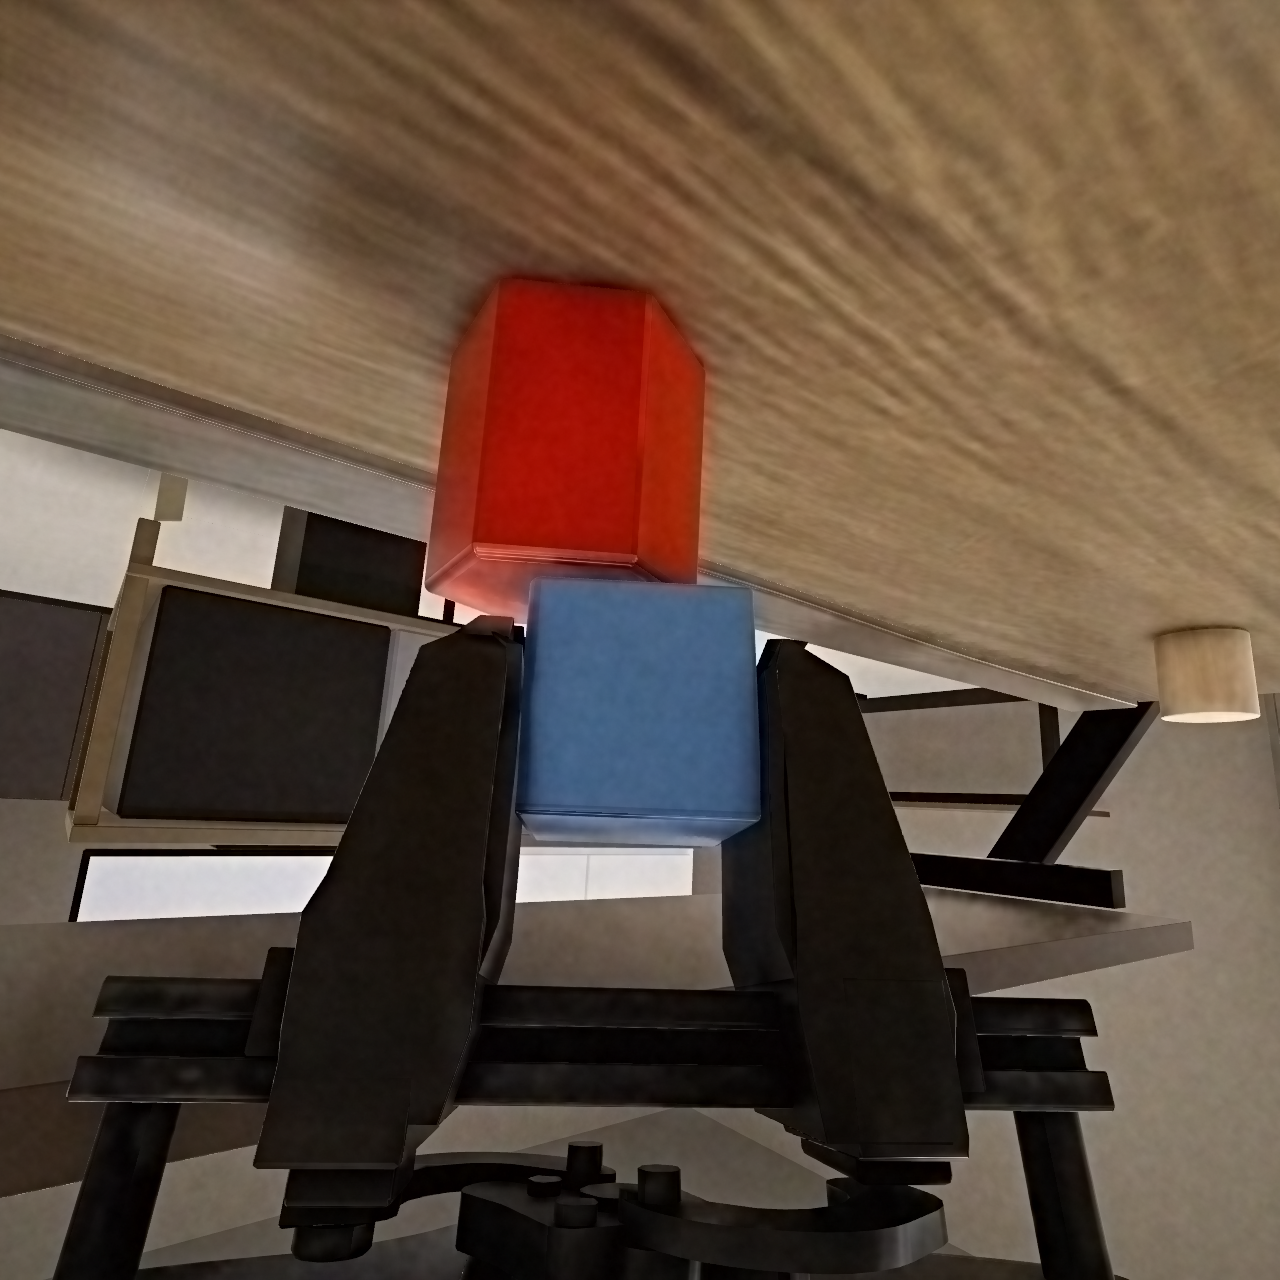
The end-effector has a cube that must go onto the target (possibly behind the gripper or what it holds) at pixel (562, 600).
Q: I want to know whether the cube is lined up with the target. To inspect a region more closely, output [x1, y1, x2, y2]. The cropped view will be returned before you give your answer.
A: [210, 360, 940, 1090]
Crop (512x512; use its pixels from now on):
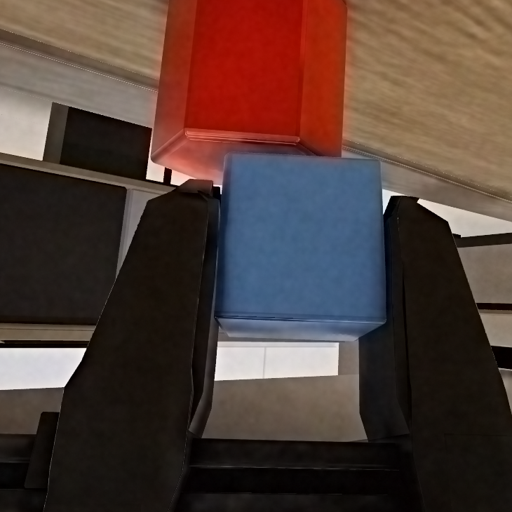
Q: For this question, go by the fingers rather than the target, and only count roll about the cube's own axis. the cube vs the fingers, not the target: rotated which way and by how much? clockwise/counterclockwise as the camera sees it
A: counterclockwise, 3°
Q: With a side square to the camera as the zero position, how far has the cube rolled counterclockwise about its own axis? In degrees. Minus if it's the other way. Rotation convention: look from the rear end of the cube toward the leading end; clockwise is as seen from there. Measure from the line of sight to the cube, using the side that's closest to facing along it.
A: -3
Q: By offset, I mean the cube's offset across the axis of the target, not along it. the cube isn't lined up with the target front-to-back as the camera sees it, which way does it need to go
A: back, away from the camera
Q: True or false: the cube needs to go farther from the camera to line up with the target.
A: True
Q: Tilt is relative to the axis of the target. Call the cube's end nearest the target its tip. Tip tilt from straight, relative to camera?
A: 8° away from the camera.
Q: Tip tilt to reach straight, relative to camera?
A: 8° toward the camera.
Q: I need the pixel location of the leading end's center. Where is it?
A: [298, 186]
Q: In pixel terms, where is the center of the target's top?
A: [246, 168]
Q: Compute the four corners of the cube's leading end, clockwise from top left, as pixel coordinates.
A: [223, 149], [381, 158], [355, 213], [234, 207]
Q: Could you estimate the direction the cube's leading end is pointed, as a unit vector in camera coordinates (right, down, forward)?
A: [0.03, -0.93, 0.36]
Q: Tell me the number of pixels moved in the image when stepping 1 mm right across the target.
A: 4.5
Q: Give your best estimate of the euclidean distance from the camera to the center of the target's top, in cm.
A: 11.4 cm
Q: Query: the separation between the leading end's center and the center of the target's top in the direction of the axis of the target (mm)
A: 5
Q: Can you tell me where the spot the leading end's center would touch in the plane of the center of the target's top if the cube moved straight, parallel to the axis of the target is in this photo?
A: [299, 161]
